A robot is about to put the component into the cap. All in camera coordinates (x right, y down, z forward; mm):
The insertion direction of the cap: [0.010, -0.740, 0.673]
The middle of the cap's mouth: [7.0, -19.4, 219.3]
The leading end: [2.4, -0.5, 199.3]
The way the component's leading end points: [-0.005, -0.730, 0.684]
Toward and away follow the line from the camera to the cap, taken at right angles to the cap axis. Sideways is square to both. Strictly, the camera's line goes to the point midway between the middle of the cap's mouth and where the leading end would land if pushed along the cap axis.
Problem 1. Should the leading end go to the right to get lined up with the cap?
yes

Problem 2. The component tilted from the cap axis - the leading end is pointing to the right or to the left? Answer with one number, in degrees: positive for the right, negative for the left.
-1

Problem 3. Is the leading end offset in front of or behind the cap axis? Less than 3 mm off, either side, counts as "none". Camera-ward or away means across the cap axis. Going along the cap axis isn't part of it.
none

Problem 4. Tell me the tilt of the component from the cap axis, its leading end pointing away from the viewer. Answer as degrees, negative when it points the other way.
+1
